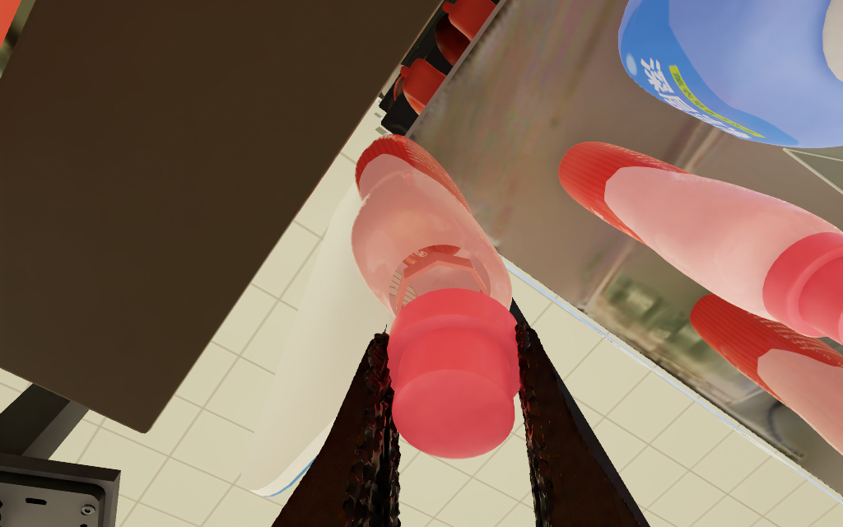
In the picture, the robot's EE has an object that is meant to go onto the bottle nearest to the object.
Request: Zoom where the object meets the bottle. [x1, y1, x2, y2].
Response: [330, 230, 590, 490]
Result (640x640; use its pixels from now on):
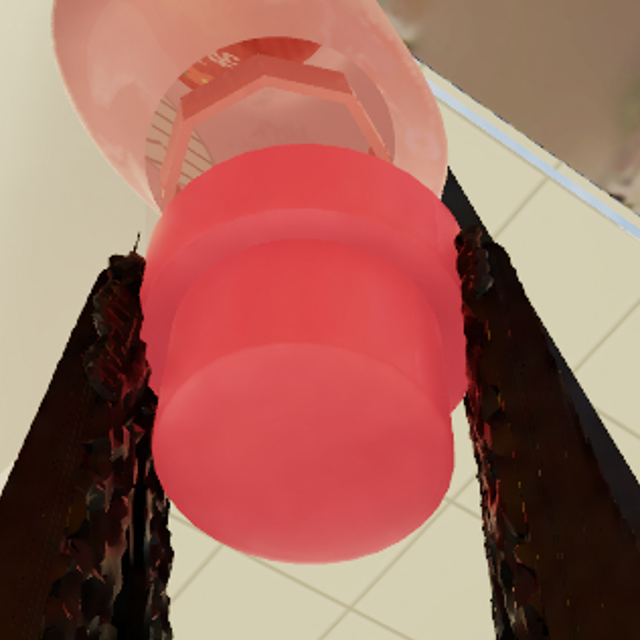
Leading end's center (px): x=306, y=285
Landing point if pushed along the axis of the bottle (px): x=277, y=182
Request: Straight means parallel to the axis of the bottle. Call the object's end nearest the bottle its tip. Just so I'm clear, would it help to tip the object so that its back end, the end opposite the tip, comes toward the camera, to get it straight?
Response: Yes
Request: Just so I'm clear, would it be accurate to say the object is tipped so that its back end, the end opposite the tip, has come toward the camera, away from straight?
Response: No
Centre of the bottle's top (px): x=278, y=182
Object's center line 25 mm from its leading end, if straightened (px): x=348, y=428
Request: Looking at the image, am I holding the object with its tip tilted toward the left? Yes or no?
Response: No
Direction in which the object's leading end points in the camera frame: [0.08, -0.46, 0.88]
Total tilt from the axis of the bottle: 11°
